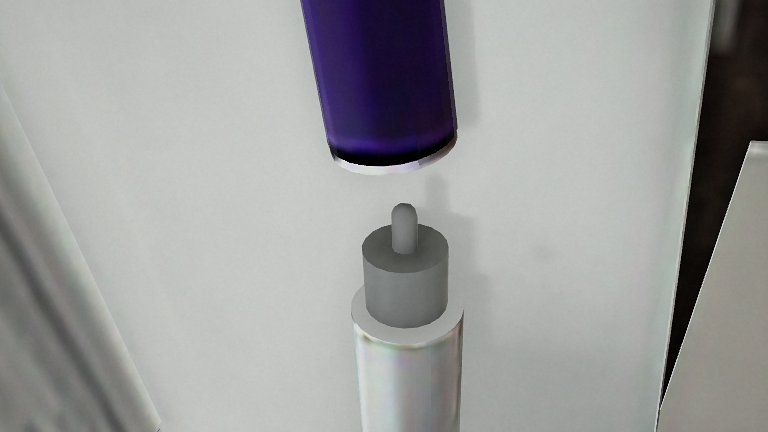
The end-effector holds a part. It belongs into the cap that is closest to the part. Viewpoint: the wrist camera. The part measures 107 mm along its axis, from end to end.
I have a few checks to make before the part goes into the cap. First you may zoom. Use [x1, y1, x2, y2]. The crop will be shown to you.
[200, 32, 600, 432]
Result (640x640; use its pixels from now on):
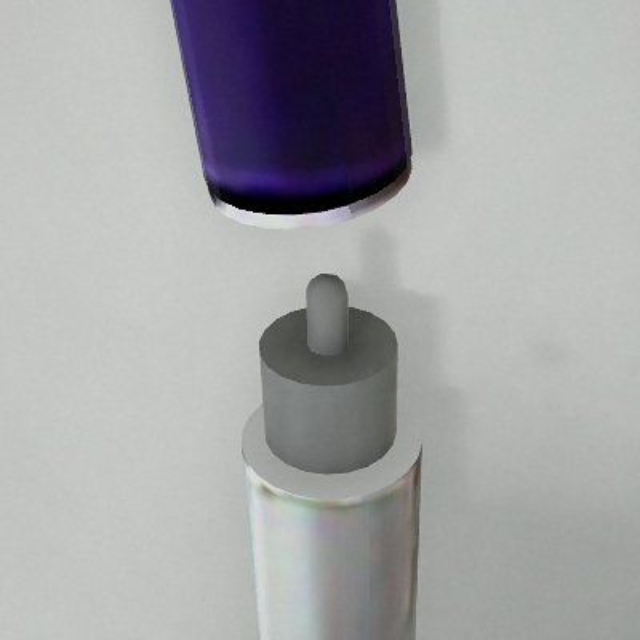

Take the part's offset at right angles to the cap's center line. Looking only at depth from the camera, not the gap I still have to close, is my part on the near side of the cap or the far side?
It's on the near side.

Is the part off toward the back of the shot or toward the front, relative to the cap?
Toward the front

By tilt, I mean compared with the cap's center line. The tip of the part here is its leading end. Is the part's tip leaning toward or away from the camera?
It's leaning away from the camera.

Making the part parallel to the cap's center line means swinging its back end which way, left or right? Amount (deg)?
6° right

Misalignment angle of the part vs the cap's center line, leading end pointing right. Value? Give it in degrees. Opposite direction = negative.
+6
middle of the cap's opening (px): (309, 174)
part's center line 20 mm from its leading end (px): (332, 505)
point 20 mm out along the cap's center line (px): (344, 414)
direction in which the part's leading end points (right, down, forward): [-0.04, -0.84, -0.54]
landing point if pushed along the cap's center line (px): (313, 188)
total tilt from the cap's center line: 6°
